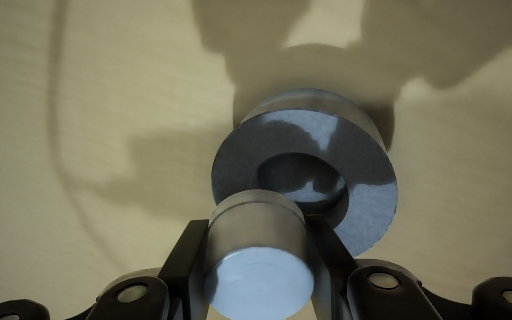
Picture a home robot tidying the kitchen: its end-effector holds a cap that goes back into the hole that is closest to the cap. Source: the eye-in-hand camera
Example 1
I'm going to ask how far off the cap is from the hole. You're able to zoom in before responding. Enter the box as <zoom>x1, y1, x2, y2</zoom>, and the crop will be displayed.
<zoom>130, 70, 360, 300</zoom>
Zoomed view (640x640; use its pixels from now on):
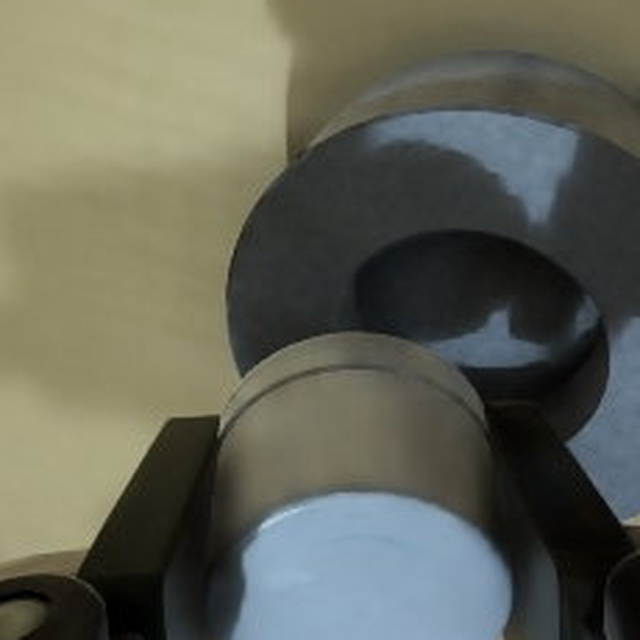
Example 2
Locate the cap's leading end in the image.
(353, 446)
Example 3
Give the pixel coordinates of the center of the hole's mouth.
(463, 357)
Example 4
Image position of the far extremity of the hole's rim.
(428, 458)
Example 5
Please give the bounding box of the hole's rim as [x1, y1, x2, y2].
[328, 229, 609, 467]
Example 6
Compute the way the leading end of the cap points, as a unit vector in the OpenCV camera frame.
[-0.02, -0.43, 0.90]
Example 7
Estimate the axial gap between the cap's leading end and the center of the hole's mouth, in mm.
13.2 mm
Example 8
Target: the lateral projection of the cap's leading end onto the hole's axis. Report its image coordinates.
(448, 420)
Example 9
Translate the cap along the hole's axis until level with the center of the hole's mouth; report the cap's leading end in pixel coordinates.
(377, 383)
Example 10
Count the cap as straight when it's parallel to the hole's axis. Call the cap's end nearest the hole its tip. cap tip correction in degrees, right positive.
15
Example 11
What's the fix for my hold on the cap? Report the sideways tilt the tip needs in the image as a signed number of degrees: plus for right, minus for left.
15°
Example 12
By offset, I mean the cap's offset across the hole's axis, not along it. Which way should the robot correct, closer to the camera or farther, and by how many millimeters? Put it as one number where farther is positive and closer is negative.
-8.3 mm
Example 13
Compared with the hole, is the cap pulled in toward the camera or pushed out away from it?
Pushed out
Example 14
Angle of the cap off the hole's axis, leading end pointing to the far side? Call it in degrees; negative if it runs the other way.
4
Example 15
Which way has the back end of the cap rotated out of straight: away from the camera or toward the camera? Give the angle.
Toward the camera, 4°
